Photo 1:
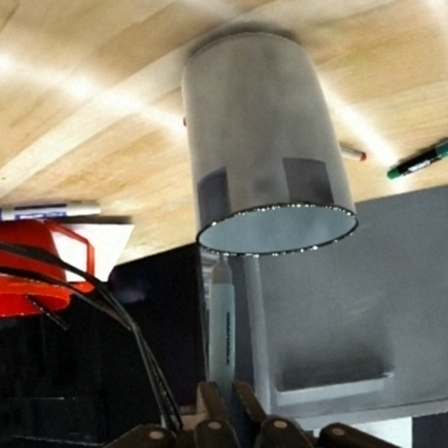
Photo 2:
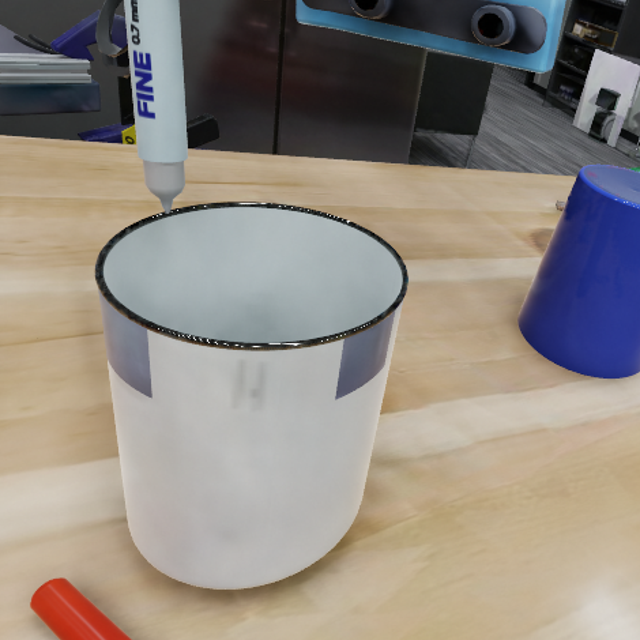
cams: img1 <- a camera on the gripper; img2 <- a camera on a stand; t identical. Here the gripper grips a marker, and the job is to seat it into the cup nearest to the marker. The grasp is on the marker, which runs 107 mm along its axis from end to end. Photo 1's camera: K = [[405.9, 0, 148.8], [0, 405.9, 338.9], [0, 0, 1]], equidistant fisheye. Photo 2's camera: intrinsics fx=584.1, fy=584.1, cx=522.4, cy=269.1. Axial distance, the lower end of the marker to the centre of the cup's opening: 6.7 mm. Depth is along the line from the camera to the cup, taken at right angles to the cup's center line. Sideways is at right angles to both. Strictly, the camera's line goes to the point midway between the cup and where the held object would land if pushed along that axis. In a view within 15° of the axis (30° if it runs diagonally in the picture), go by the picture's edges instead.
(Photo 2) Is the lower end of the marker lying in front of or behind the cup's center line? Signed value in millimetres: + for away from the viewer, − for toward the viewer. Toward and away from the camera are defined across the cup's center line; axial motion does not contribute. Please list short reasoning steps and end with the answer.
Photo 2: leading end at [167, 213], cup at [267, 261]
Photo 1: leading end at [221, 253], cup at [277, 234]
Let g be the gap along the axis, d the offset away from photo 2's camera, and s the offset to the right in photo 2
s ≈ -23.1 mm
In photo 2 it looks 11.0 mm out along the axis: 0.87 g + 0.5 d + 0.04 s = 11.0
In photo 1 it looks 5.0 mm out along the axis: 0.96 g - 0.28 d - 0.08 s = 5.0
Solving: g = 6.8 mm, d = 12.0 mm
=> 12.0
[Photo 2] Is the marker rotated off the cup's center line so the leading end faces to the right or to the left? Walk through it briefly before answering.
Leading end at [167, 213]
30 mm back along its center line: [158, 92]
If it were straight, that would be at [164, 96]
The difference has a component of 6.8 px to the left
At about 5.07 px/mm, that's 6.8 / 5.07 = 1.3 mm
Its rear end leans asin(1.3 / 30) = 2° that way, so its leading end points to the right
=> Right
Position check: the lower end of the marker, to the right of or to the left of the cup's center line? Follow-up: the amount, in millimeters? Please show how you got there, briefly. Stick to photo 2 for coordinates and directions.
Leading end at [167, 213], cup at [267, 261]
Gap along the axis ≈ 6.7 mm
Pushed straight in, it lands at [168, 236]
Its miss has a component of 99.7 px to the left
Scale that way ≈ 4.32 px/mm
Offset = 99.7 / 4.32 = 23.1 mm
=> 23.1 mm left
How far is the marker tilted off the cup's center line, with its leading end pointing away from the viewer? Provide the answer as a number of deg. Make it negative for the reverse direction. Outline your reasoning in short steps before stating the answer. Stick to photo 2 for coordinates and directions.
Leading end at [167, 213]
30 mm back along its center line: [158, 92]
If it were straight, that would be at [164, 96]
The difference has a component of 3.2 px away from the viewer
At about 1.26 px/mm, that's 3.2 / 1.26 = 2.5 mm
Its rear end leans asin(2.5 / 30) = 5° that way, so its leading end points toward the viewer
=> -5
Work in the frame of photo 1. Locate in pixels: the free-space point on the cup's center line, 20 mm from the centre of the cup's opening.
[283, 278]
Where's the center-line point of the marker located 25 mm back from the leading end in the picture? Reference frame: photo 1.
[221, 309]
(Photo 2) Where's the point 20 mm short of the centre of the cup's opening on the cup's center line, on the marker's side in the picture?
[271, 191]
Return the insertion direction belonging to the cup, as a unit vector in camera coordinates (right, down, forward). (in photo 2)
[-0.25, 0.86, 0.45]
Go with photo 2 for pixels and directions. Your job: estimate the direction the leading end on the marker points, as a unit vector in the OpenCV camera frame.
[-0.17, 0.90, 0.40]
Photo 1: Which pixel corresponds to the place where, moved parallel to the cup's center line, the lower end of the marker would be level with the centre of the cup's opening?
[219, 238]
